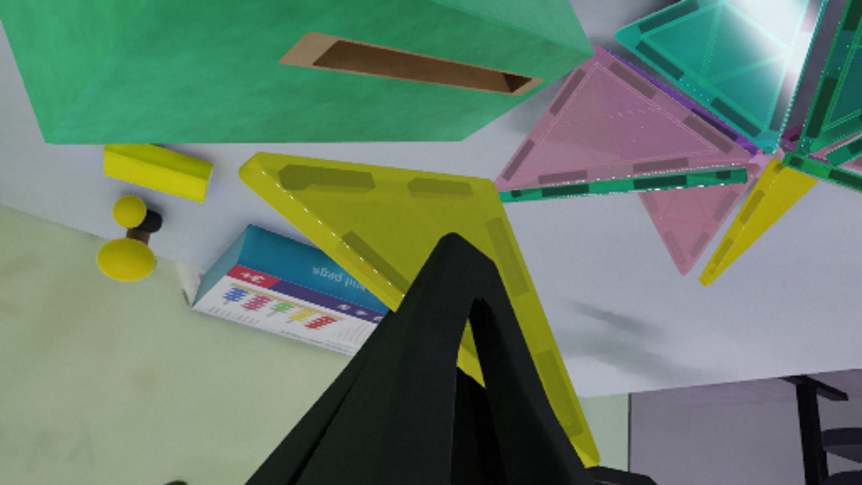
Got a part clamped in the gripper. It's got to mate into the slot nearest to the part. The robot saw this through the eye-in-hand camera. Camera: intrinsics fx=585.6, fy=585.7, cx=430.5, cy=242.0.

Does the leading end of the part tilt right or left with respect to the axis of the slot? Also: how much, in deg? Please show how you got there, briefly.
Leading end at [392, 173]
50 mm back along its center line: [473, 410]
If it were straight, that would be at [490, 400]
The difference has a component of 16.1 px left
At about 5.16 px/mm, that's 16.1 / 5.16 = 3.1 mm
Its back end leans asin(3.1 / 50) = 4° that way, so its leading end points right
So: 4 degrees right
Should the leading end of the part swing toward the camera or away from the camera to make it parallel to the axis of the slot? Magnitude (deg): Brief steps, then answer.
If it were straight, the part would be seen about 76° from end-on
It's seen about 69° from end-on
Its back end leans 76 - 69 = 7° toward the camera, so its leading end points away from the camera
So: 7 degrees toward
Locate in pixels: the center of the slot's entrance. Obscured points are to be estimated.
[447, 73]
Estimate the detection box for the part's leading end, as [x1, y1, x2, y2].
[236, 149, 492, 188]
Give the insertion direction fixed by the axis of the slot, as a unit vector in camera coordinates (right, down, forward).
[-0.40, -0.91, 0.11]
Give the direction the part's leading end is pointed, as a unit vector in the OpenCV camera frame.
[-0.32, -0.92, 0.22]
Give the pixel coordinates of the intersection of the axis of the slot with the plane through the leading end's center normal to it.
[476, 137]
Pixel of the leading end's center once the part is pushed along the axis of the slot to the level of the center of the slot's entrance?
[364, 108]
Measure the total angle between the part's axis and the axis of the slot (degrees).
8
